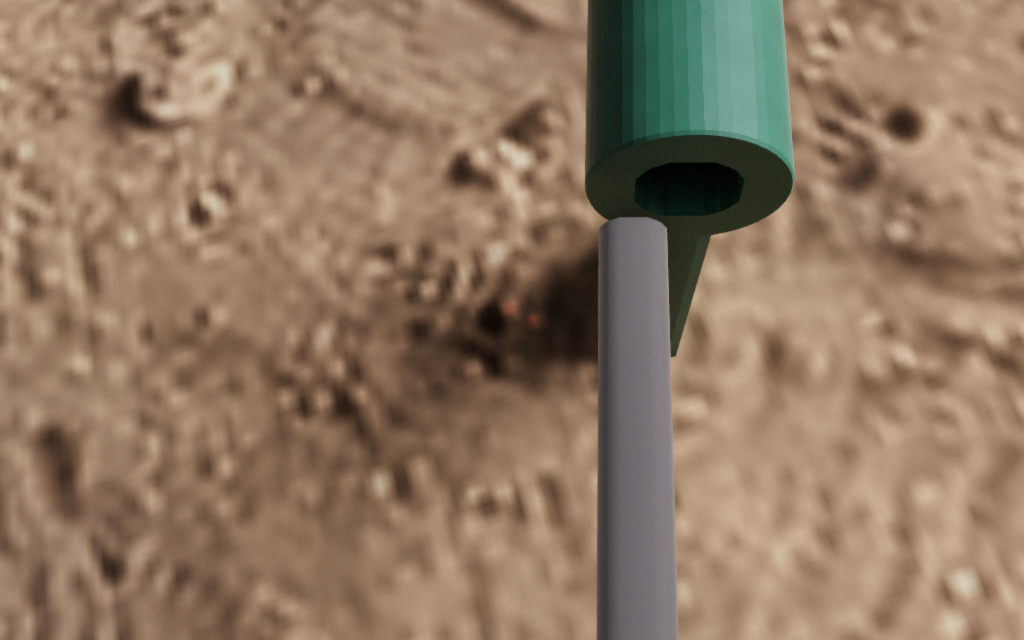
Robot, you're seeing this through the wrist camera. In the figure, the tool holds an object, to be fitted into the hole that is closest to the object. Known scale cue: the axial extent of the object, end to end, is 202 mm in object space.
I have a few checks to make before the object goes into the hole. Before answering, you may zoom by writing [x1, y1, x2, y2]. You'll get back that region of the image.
[450, 60, 890, 500]
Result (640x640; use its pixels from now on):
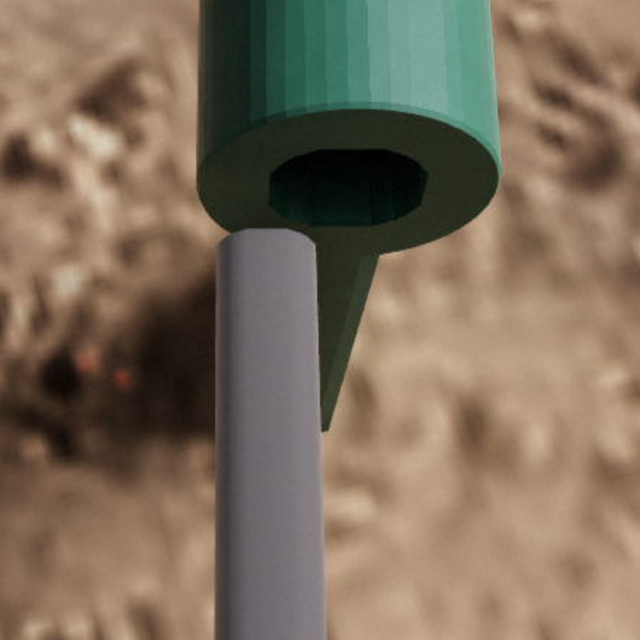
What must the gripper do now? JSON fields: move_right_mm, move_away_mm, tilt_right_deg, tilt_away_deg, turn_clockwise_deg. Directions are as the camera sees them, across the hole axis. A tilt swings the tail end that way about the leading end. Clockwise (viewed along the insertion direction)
{"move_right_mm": 7.8, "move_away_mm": 1.5, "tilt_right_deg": -1, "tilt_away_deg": 4, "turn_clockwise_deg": 0}
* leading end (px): (265, 254)
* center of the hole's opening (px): (346, 189)
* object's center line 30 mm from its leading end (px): (268, 551)
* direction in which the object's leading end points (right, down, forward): [0.04, -0.89, 0.45]
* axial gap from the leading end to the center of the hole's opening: 8 mm
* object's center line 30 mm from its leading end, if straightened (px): (266, 558)
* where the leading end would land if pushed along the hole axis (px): (265, 184)
